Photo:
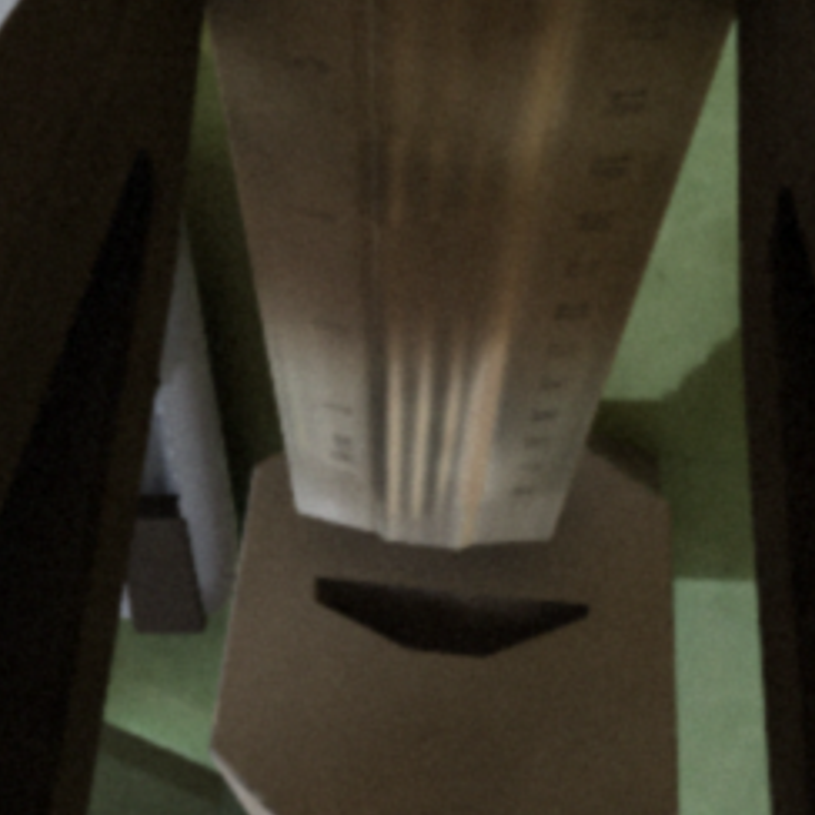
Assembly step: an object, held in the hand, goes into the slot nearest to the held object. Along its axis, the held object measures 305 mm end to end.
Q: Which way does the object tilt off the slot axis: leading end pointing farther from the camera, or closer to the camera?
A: farther

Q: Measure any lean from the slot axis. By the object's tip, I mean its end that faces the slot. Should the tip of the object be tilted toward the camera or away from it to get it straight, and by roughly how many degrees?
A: Toward the camera, 8°

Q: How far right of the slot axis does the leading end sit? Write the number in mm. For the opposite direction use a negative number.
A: -0.4

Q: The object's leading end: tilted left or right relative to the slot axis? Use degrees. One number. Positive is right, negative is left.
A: -4

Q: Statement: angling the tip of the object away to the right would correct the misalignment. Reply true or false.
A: true

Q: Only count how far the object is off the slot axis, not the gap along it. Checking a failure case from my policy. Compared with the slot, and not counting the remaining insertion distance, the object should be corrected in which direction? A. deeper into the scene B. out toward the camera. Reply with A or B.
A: B

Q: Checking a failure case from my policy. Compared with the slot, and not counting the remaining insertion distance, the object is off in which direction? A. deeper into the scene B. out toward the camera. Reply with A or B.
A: A

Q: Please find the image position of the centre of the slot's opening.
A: [447, 621]

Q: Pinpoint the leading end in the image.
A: [422, 531]

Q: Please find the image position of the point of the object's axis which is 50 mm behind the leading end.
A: [431, 418]

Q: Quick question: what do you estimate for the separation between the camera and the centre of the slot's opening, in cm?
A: 23.5 cm

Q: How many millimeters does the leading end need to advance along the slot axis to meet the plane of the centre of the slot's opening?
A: 16.0 mm

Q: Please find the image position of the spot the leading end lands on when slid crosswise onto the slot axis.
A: [437, 578]

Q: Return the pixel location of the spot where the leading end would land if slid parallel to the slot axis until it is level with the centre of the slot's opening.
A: [433, 575]

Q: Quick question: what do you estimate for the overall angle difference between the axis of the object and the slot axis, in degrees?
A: 9°
